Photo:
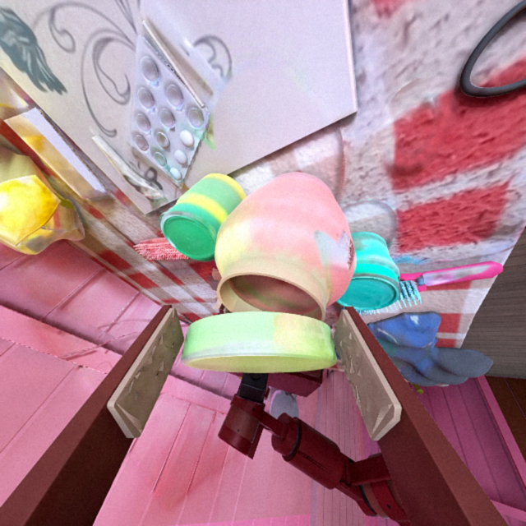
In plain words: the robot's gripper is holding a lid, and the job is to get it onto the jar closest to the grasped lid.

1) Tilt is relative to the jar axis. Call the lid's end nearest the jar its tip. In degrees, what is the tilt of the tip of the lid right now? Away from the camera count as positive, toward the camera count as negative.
-5°

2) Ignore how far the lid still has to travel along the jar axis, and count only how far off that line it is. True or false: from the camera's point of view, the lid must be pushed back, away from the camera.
True

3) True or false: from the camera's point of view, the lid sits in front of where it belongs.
True

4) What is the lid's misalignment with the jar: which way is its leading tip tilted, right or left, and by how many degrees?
Left, 16 degrees
